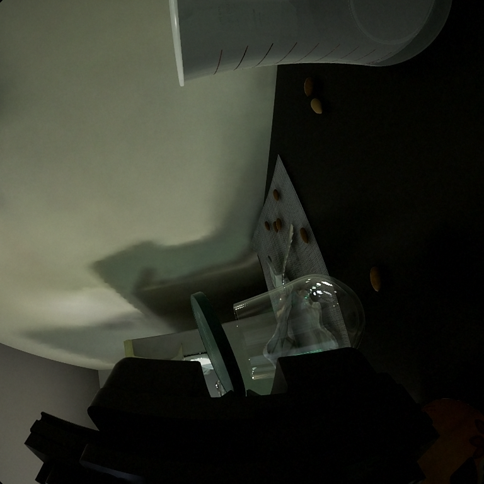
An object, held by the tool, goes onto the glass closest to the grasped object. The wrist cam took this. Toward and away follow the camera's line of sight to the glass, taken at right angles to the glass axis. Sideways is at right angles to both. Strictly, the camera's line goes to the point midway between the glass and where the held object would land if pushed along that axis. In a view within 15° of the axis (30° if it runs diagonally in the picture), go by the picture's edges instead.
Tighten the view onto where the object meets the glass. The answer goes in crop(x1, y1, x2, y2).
crop(150, 230, 370, 450)
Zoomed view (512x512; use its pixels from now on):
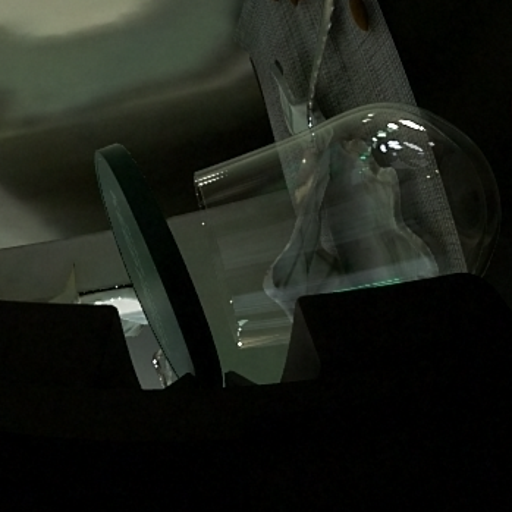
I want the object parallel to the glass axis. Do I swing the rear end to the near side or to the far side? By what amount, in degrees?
Far side, 11°
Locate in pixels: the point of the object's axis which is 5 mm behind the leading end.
(147, 277)
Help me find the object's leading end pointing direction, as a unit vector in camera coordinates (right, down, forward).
[0.90, -0.25, 0.37]
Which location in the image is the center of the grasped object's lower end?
(161, 272)
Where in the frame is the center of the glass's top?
(215, 261)
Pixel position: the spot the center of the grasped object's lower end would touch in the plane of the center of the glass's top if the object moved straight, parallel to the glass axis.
(219, 259)
